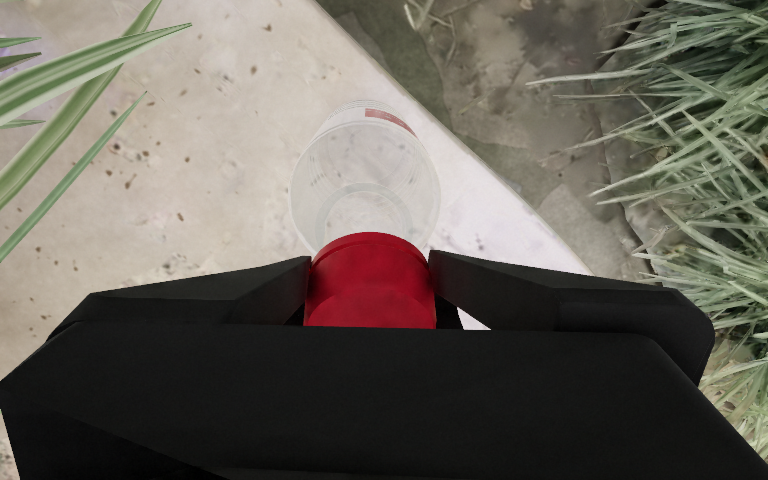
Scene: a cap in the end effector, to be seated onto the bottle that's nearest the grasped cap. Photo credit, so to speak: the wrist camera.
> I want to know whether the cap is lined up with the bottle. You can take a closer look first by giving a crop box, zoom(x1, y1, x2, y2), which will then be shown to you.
zoom(240, 190, 480, 430)
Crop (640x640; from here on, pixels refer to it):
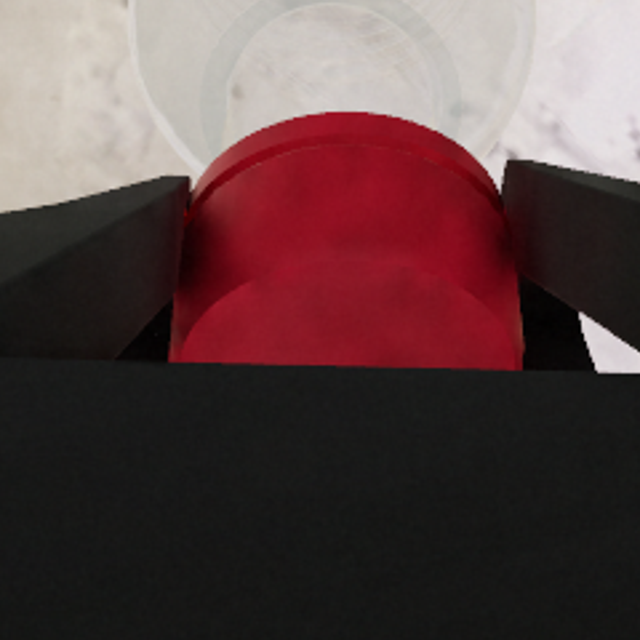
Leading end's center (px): (345, 236)
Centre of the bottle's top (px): (330, 153)
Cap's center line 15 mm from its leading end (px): (347, 354)
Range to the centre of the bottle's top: 15.5 cm
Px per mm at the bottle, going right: 8.8
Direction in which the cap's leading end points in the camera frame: [-0.03, -0.64, 0.76]
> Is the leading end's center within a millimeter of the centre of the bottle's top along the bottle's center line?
No
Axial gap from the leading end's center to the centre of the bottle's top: 23.8 mm
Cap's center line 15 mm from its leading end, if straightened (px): (346, 305)
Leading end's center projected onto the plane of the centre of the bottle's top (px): (344, 152)
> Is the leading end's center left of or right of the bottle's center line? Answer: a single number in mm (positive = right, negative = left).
1.6
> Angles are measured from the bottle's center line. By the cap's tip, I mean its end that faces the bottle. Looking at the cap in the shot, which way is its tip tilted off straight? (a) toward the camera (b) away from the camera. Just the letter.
a
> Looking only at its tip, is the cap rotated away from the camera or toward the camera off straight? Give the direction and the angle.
Toward the camera, 21°
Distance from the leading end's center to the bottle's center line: 1.6 mm
